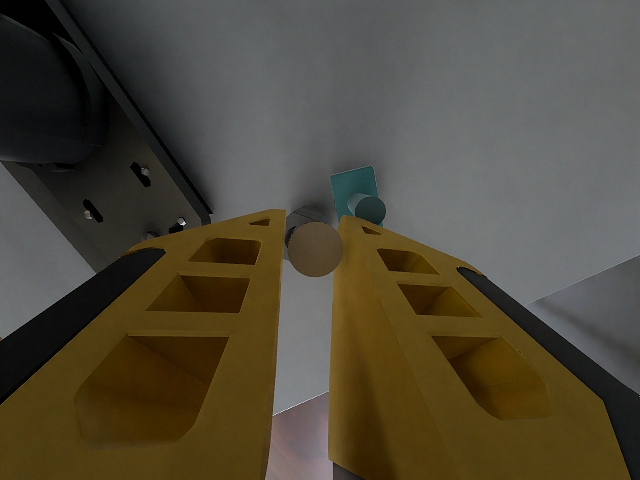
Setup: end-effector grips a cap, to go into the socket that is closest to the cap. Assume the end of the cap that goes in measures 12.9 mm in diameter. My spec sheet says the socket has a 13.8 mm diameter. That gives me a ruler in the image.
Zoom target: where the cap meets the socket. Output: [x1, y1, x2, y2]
[260, 180, 370, 290]
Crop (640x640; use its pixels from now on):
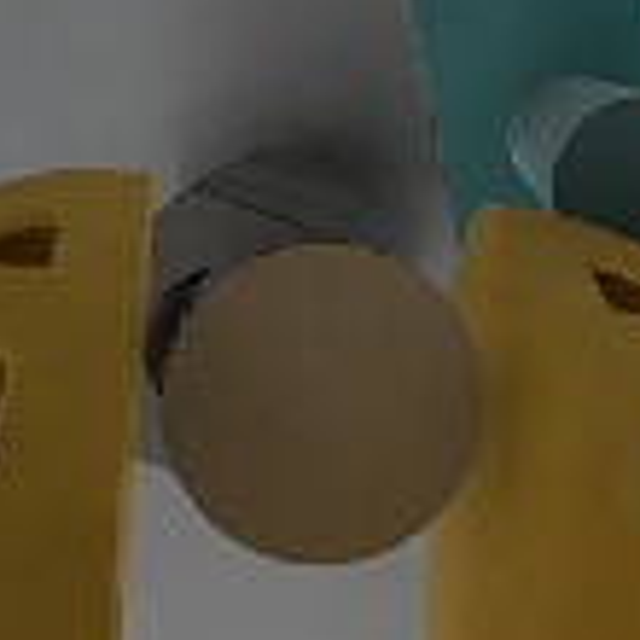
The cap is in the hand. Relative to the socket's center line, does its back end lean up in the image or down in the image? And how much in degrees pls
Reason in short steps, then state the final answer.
Leading end at (259, 331)
30 mm back along its center line: (294, 371)
If it were straight, that would be at (190, 449)
The difference has a component of 74.8 px up in the image
At about 16.99 px/mm, that's 74.8 / 16.99 = 4.4 mm
Its back end leans asin(4.4 / 30) = 8° that way, so its leading end points down in the image
So: up, 8°
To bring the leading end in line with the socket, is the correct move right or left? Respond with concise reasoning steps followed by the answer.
Leading end at (259, 331), socket at (225, 350)
Gap along the axis ≈ 2.0 mm
Pushed straight in, it lands at (262, 326)
Its miss has a component of 38.0 px right
Scale that way ≈ 12.14 px/mm
Offset = 38.0 / 12.14 = 3.1 mm
So: left
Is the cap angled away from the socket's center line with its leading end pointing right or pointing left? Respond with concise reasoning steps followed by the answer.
Leading end at (259, 331)
30 mm back along its center line: (294, 371)
If it were straight, that would be at (190, 449)
The difference has a component of 103.7 px right
At about 17.57 px/mm, that's 103.7 / 17.57 = 5.9 mm
Its back end leans asin(5.9 / 30) = 11° that way, so its leading end points left
So: left
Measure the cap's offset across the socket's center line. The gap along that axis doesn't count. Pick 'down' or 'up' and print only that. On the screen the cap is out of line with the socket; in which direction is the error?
up
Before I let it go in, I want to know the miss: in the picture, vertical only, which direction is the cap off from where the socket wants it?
Up
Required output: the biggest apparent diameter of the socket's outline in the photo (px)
170 px
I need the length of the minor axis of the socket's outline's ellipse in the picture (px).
161 px
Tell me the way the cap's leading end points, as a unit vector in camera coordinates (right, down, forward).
[-0.14, -0.09, 0.99]
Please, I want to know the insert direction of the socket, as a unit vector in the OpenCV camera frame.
[0.06, -0.23, 0.97]
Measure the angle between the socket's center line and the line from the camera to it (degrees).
16°
